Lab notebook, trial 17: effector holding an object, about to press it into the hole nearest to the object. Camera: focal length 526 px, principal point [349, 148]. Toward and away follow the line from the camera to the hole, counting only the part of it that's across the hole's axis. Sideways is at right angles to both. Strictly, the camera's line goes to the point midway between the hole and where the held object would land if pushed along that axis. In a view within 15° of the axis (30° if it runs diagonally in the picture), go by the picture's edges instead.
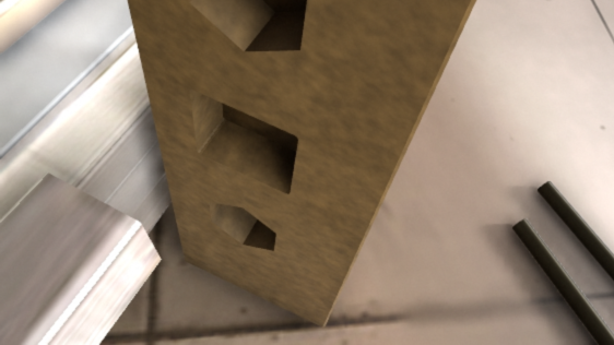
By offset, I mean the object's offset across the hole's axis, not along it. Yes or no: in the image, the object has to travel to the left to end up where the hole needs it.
No
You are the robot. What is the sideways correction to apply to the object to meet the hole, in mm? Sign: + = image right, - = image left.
+15.1 mm
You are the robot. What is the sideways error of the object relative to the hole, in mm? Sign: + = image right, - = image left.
-15.1 mm
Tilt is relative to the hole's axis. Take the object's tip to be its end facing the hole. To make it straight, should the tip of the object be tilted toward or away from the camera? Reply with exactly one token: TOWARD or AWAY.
AWAY
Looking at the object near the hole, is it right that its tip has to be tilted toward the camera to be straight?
No
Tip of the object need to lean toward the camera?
No
